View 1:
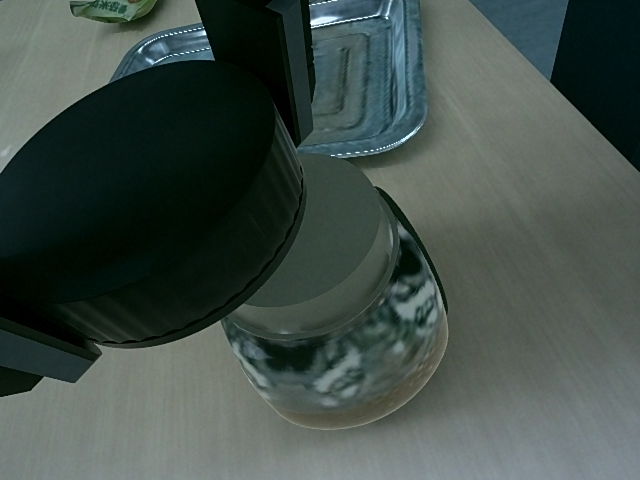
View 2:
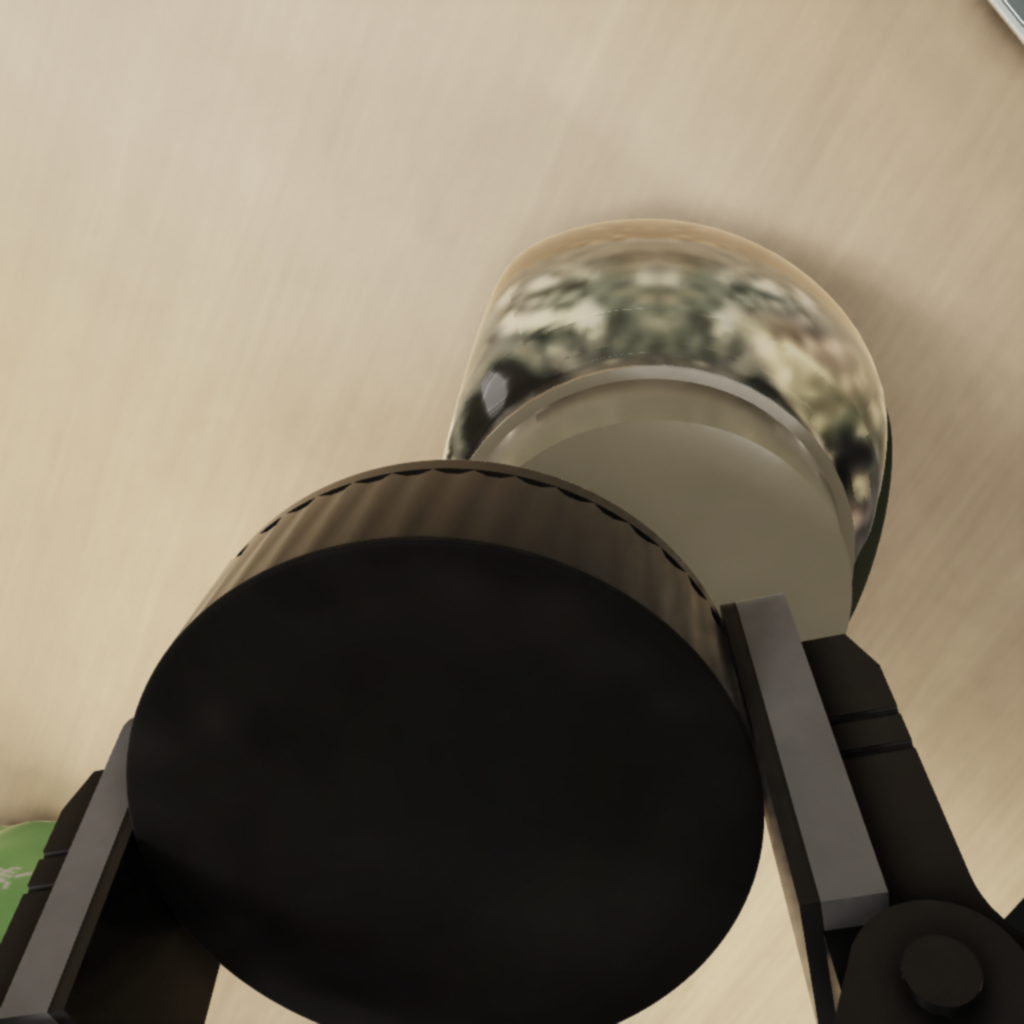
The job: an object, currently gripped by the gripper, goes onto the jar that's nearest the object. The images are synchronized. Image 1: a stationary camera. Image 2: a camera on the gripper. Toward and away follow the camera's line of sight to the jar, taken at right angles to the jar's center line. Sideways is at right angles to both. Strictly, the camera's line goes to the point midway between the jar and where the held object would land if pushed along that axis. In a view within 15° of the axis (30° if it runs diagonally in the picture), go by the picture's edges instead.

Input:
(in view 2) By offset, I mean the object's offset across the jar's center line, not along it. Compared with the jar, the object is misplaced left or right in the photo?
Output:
Left
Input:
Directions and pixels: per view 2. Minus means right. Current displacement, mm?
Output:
23.1 mm
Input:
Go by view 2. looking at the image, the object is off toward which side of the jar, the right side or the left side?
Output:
the left side
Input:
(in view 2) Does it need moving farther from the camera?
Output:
No.
